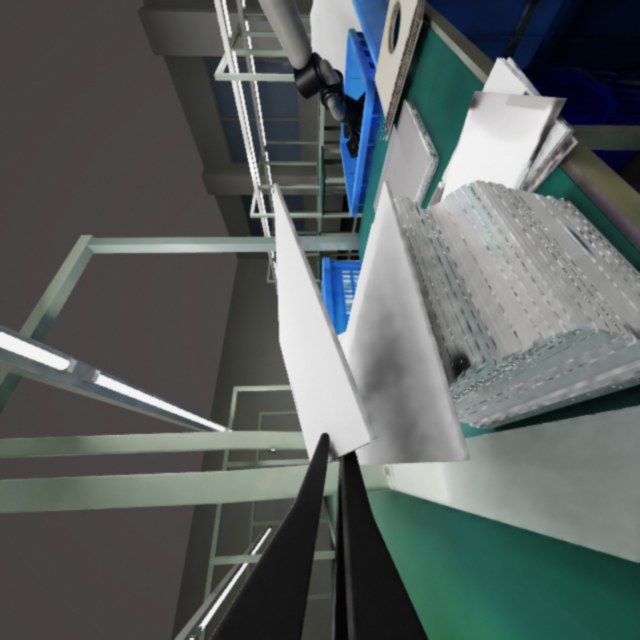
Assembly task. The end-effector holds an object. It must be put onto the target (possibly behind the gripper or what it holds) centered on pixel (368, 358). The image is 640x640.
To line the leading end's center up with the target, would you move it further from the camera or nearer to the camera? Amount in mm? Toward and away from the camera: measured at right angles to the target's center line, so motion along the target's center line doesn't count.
Unclear from this view: somewhere between 3.0 mm nearer and 9.0 mm further. I'd look again from closer, or from another side.

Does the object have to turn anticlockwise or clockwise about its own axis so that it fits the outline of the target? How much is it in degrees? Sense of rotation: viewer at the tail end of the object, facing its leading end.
2° clockwise

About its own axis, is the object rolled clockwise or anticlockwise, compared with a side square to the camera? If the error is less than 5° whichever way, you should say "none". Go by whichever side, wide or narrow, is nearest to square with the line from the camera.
Anticlockwise

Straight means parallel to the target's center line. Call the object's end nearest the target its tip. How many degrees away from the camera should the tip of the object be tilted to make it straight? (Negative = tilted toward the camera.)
-11°

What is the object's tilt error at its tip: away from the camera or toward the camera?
The tip is off by 11° away from the camera.

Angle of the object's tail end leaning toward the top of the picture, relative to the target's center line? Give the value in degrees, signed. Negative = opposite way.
-12

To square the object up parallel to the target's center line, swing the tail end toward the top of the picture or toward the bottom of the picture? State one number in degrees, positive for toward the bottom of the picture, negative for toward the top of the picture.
-12

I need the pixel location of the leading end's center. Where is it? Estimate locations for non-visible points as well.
[300, 360]

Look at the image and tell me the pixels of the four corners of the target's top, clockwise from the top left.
[383, 178], [463, 463], [358, 465], [346, 334]

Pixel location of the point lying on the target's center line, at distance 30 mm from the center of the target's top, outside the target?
[318, 359]

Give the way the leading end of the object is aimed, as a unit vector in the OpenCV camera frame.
[0.95, -0.19, 0.26]

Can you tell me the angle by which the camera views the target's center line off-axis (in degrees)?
77

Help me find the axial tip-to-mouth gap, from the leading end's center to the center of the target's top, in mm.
40.5

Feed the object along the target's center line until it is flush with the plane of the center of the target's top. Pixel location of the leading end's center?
[367, 359]

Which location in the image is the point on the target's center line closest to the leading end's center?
[300, 360]
